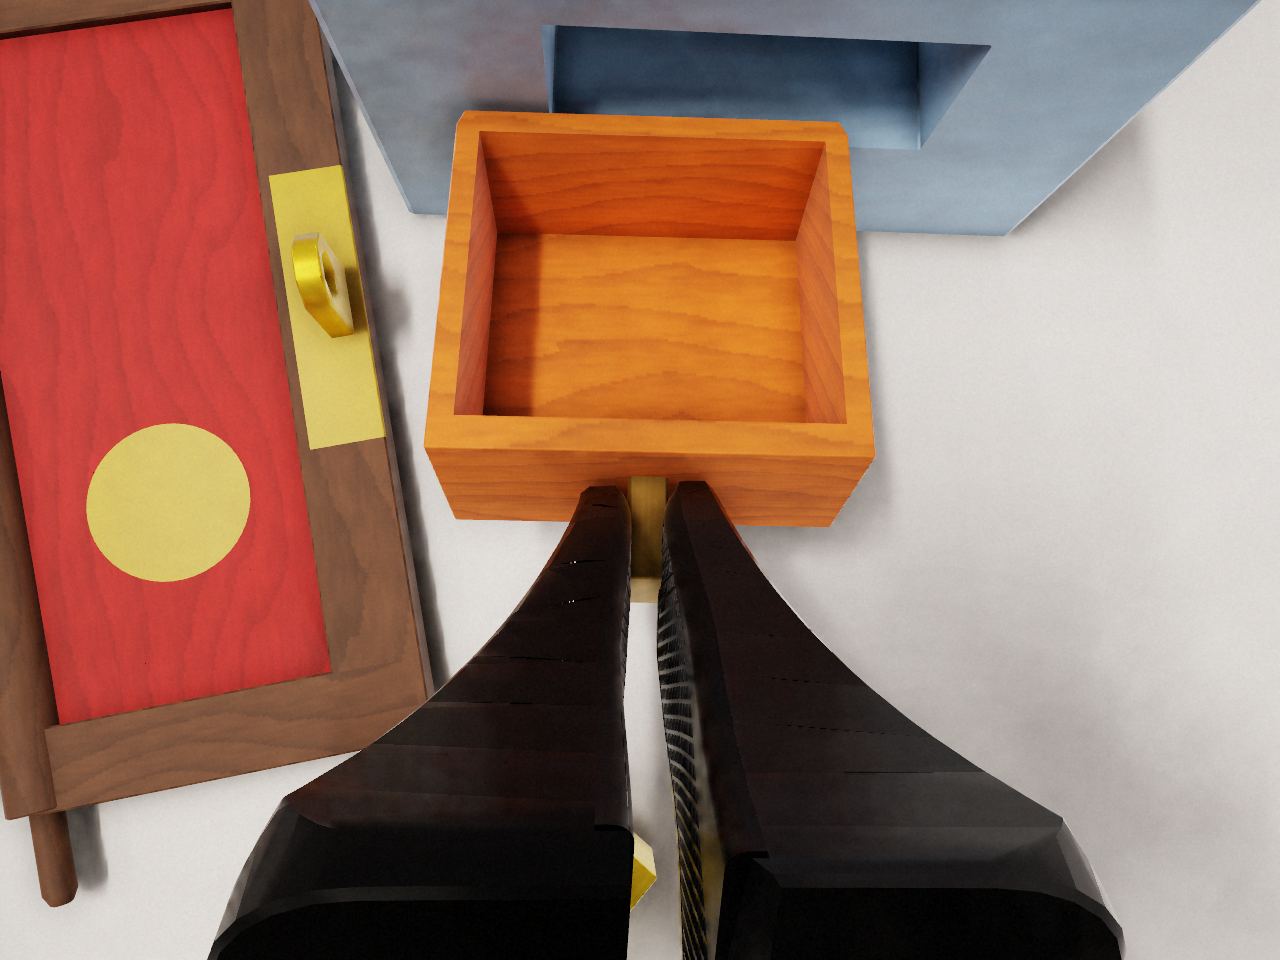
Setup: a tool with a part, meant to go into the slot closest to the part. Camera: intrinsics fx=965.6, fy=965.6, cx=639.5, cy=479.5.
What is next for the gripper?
Tilt the part's rear end 14° away from the camera, pivoting on its leading end. Shift the part 14.2 mm right and 14.2 mm towards the camera. Then push it straight in.
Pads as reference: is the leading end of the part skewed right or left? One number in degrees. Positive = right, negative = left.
0
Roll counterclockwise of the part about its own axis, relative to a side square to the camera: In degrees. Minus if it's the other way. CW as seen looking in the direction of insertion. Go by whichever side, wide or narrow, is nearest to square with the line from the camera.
-2
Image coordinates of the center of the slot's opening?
(751, 94)
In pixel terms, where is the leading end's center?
(649, 172)
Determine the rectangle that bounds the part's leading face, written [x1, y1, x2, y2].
[461, 106, 843, 228]
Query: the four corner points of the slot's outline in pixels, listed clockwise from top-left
(540, 24), (992, 45), (919, 150), (551, 134)
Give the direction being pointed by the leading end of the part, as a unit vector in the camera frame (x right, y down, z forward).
[0.01, -0.93, 0.37]
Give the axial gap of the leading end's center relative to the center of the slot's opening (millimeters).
4.4 mm
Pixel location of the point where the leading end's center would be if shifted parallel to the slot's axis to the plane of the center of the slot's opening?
(650, 145)
